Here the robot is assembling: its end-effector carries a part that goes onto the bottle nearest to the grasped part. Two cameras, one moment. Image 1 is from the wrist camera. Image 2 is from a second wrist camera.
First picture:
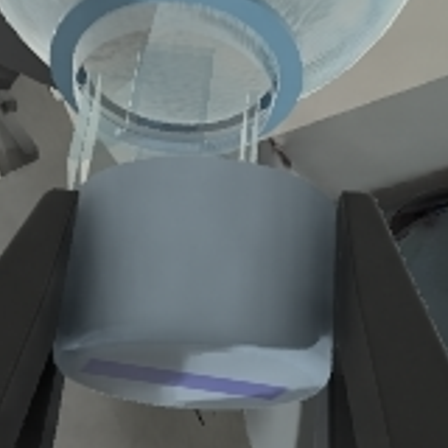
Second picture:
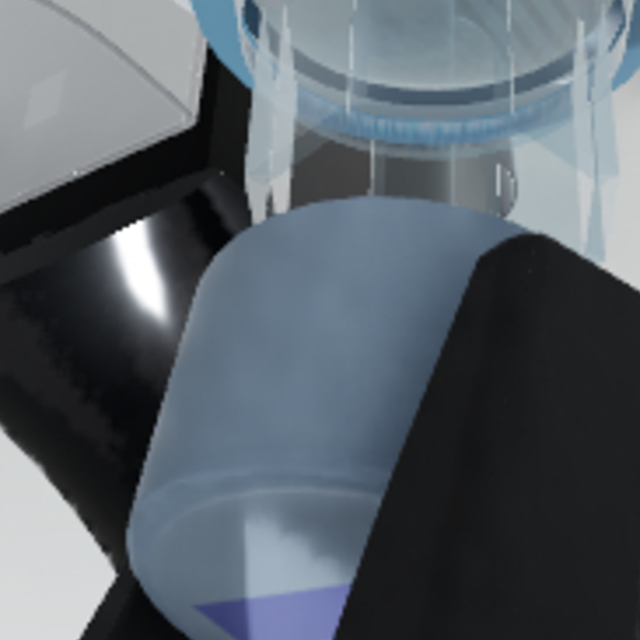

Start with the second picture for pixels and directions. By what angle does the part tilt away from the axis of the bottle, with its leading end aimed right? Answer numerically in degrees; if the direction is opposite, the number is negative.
9
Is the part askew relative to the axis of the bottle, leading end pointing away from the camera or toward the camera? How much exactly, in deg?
away, 8 degrees
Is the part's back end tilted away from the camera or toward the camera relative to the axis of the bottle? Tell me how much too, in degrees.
toward, 8 degrees
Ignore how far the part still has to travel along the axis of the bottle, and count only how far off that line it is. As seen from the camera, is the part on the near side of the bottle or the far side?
far
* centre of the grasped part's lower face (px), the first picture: (207, 215)
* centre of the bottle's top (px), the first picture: (160, 191)
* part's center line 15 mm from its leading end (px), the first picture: (194, 354)
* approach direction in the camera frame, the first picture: [0.03, -0.69, 0.72]
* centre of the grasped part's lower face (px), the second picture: (420, 364)
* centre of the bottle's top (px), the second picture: (432, 220)
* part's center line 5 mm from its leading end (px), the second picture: (406, 430)
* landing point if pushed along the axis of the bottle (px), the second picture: (421, 285)
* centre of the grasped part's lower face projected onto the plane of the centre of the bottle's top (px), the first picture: (211, 173)
